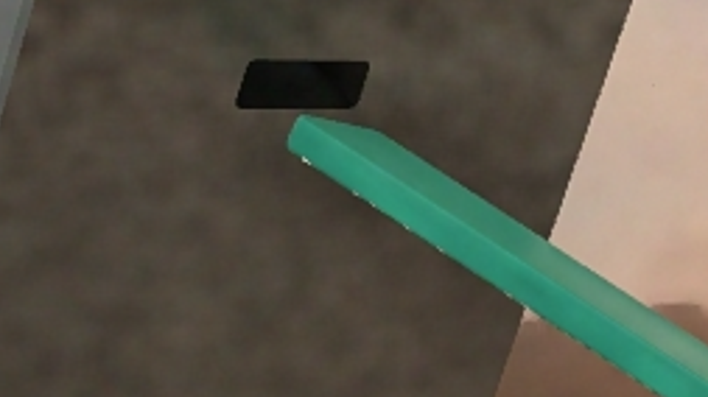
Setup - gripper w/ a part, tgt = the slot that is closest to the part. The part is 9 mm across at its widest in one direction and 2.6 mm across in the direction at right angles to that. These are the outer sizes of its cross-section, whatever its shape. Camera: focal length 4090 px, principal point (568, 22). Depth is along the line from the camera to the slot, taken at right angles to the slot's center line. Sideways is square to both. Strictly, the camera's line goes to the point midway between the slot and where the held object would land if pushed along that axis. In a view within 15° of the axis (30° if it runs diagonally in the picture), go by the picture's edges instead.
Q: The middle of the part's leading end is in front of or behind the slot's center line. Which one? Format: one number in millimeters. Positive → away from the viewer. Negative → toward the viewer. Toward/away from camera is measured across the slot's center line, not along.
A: 1.3

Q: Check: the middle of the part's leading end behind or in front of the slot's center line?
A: Behind

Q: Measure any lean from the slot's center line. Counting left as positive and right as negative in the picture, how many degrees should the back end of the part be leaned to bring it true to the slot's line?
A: 10°

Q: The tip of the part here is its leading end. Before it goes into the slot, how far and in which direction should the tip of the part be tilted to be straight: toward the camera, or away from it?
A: 10° away from the camera

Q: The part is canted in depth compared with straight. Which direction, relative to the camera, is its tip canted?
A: Toward the camera

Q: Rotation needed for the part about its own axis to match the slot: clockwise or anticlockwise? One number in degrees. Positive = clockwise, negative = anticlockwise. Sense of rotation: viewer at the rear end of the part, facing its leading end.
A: -15

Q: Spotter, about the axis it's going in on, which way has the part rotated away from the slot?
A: Clockwise

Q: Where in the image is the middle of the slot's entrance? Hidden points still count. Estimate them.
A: (303, 84)

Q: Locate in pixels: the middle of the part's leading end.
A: (325, 134)

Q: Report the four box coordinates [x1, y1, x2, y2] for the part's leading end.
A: [277, 110, 371, 158]

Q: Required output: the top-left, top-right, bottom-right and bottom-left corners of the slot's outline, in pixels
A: (248, 59), (372, 60), (356, 108), (233, 108)

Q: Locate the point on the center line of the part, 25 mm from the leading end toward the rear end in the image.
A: (585, 305)

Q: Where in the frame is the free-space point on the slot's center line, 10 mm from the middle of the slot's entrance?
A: (374, 156)

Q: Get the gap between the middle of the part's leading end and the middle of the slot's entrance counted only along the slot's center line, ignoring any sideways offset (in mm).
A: 3.8 mm

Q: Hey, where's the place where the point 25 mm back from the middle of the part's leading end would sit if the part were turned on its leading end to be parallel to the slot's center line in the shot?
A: (512, 327)

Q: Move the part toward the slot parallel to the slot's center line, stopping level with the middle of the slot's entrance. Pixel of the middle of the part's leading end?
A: (298, 107)

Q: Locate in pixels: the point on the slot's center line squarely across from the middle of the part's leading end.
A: (329, 111)

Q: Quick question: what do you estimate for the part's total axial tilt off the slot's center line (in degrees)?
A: 14°
